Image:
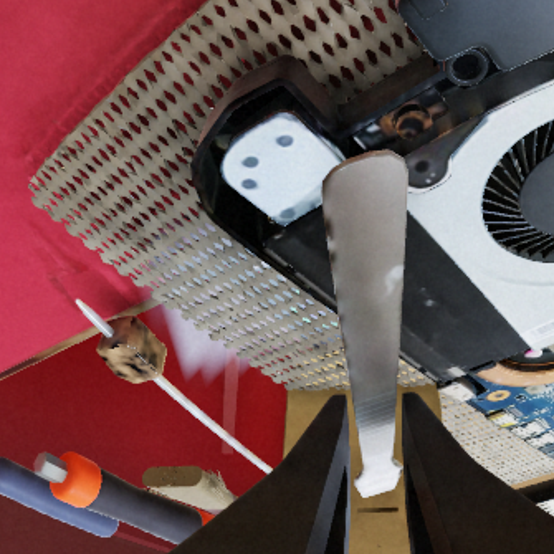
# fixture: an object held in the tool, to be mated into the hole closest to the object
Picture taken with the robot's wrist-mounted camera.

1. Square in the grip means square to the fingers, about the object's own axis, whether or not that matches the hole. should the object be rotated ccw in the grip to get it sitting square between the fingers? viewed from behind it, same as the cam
no

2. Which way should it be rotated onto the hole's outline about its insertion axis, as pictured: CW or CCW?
CW
